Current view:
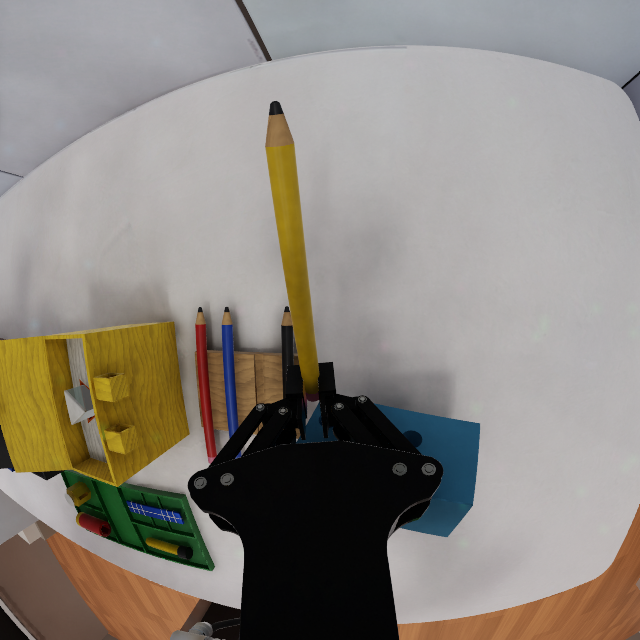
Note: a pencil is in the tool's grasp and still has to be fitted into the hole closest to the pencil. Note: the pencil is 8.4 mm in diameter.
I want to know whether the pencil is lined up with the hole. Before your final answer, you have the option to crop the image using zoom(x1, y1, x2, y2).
zoom(250, 340, 360, 450)
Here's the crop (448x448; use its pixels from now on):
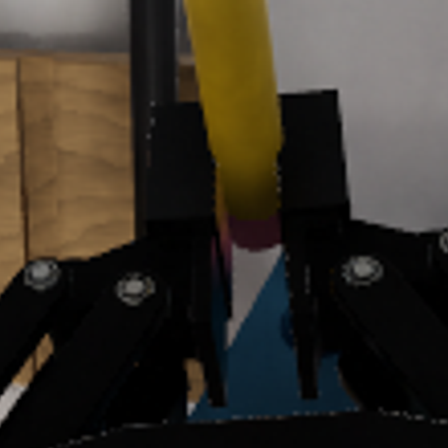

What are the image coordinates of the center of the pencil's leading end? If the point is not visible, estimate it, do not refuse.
(258, 226)

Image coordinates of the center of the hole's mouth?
(321, 324)

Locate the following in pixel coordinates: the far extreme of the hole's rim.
(317, 292)

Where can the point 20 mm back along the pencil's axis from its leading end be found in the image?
(243, 124)

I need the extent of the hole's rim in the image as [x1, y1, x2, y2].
[279, 292, 363, 357]

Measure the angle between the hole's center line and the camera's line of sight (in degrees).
39

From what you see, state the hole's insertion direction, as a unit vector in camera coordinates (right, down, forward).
[0.08, 0.84, 0.54]

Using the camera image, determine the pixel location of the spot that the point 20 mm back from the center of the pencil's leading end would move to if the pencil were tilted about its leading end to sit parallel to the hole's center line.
(242, 107)

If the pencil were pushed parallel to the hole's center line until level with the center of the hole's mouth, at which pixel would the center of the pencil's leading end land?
(276, 348)

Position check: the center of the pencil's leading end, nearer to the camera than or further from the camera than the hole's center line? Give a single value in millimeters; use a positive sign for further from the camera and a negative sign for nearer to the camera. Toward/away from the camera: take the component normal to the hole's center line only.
-3.5

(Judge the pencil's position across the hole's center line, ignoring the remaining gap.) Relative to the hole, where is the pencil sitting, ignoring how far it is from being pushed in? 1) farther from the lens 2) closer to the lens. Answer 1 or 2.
2

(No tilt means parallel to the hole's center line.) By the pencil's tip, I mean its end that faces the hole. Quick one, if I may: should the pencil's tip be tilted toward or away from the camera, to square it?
Toward

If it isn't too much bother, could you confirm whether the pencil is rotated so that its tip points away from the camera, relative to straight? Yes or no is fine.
Yes
